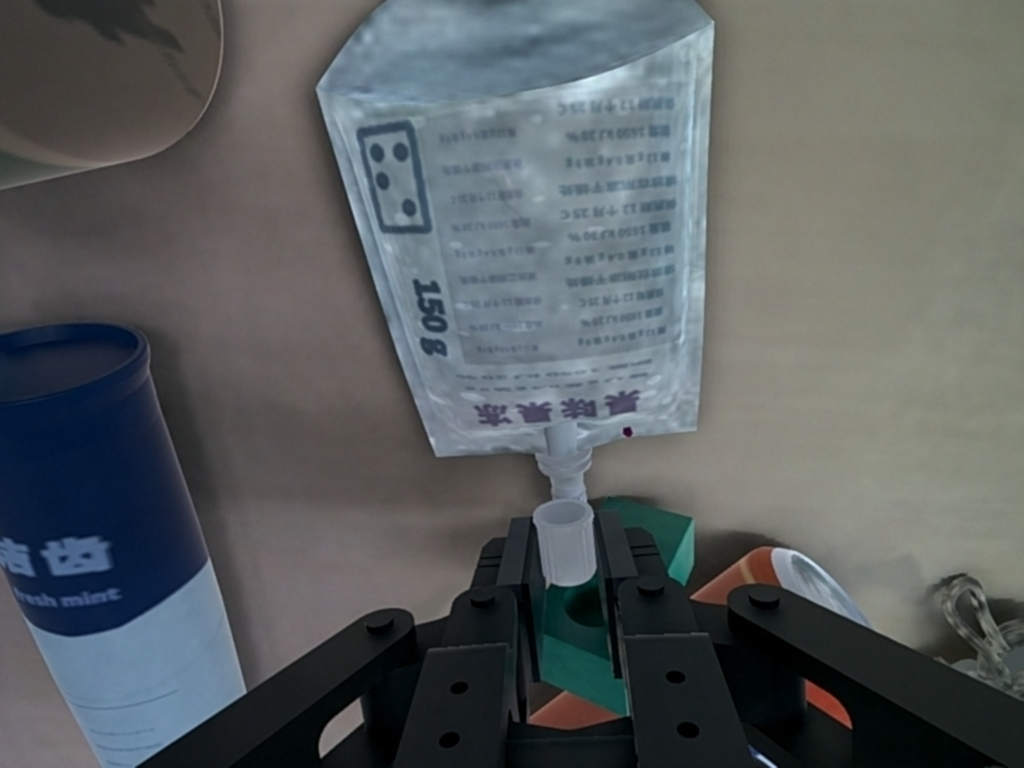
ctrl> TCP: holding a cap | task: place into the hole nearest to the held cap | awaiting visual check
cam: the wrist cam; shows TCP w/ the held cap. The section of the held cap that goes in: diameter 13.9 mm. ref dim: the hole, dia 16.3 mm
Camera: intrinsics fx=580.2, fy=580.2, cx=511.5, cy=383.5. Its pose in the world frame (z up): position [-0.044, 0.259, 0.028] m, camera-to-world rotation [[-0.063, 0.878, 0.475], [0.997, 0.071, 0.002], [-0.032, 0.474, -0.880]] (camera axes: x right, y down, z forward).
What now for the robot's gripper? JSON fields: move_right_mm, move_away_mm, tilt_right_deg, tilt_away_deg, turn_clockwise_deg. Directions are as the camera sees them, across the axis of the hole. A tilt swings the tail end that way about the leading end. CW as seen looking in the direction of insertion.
{"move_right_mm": 5.5, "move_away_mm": 0.1, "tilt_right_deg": 0, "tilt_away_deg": -13, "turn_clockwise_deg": 0}
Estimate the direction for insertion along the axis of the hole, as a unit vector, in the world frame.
[0.98, 0.20, 0.00]
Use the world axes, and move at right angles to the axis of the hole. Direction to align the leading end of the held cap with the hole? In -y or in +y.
+y
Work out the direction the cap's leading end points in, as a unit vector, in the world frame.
[0.95, 0.19, 0.23]
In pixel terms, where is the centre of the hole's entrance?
(594, 601)
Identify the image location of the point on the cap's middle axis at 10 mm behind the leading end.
(565, 537)
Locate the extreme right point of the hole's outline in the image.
(625, 598)
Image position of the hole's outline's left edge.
(563, 603)
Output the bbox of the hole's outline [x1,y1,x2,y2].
[563, 576, 626, 627]
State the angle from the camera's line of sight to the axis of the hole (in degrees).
41.0 deg
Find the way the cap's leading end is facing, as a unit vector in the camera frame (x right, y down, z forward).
[0.12, 0.96, 0.25]
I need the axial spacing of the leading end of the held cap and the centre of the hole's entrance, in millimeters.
11 mm
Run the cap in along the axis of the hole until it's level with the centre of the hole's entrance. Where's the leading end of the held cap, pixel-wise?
(573, 602)
